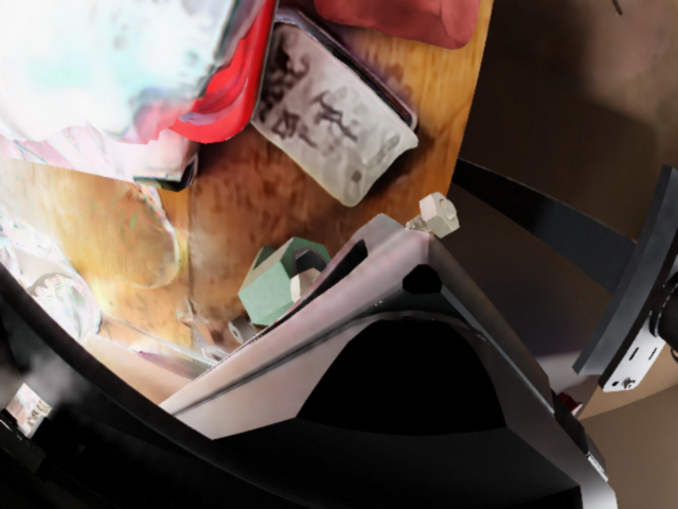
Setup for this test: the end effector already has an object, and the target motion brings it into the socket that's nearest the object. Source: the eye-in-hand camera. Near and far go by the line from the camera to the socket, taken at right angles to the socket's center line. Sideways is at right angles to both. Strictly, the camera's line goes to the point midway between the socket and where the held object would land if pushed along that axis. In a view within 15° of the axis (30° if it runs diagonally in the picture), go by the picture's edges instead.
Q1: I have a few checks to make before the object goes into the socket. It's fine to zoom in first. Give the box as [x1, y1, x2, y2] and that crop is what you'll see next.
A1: [200, 200, 390, 390]
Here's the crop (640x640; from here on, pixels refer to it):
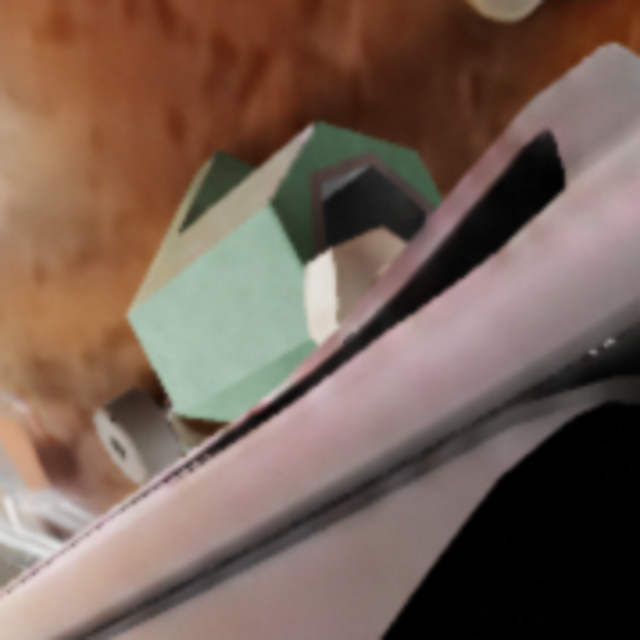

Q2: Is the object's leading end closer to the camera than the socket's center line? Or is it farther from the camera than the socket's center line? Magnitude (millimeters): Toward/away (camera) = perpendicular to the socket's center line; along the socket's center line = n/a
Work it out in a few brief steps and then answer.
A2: Leading end at [359, 313], socket at [377, 230]
Gap along the axis ≈ 2.0 mm
Pushed straight in, it lands at [349, 319]
Its miss has a component of 71.4 px closer to the camera
Scale that way ≈ 6.14 px/mm
Offset = 71.4 / 6.14 = 11.6 mm
Answer: Closer, 11.6 mm

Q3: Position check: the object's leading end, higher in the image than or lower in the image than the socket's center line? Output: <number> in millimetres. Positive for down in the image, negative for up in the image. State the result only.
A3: 7.1

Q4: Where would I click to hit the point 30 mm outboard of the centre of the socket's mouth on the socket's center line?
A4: [548, 118]

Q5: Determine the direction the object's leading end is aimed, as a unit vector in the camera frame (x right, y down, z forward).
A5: [-0.64, 0.42, 0.64]

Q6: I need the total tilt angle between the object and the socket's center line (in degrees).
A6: 0 degrees
